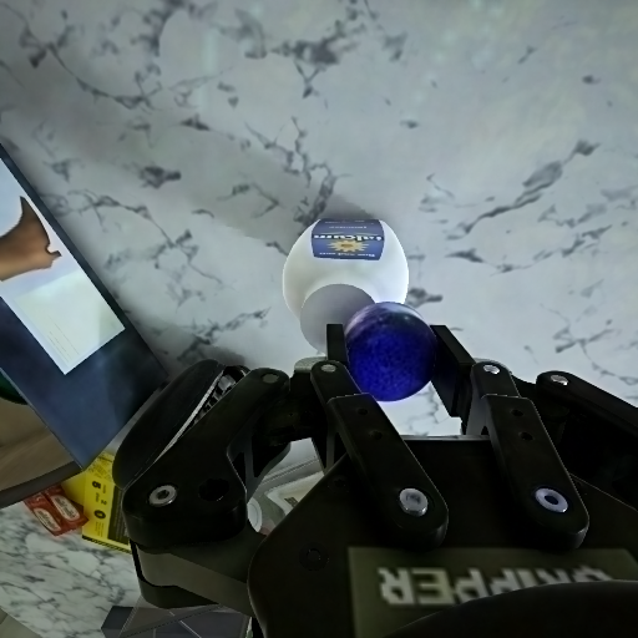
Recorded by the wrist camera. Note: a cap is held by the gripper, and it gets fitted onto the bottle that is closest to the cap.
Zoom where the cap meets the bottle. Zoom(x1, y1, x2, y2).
zoom(290, 210, 540, 460)
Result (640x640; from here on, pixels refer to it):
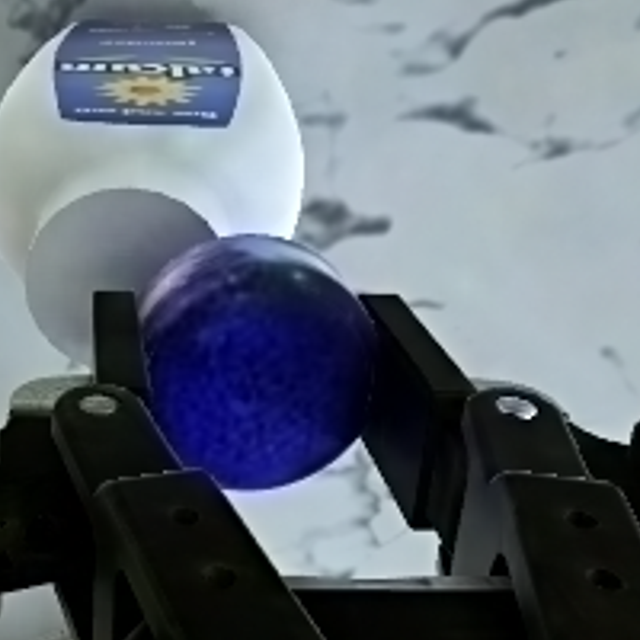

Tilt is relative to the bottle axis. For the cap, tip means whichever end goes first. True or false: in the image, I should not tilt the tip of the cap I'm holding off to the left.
True

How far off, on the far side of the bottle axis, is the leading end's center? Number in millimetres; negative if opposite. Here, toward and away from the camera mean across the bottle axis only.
7

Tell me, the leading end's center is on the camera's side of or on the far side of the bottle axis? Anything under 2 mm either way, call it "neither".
far side
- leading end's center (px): (241, 344)
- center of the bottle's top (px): (126, 285)
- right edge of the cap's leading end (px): (359, 341)
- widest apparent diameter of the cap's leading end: 240 px
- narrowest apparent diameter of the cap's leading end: 209 px
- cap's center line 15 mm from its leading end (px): (257, 385)
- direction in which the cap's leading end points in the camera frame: [-0.02, -0.36, 0.93]
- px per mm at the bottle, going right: 5.7
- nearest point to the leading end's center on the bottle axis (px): (123, 305)
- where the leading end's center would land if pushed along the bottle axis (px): (238, 323)
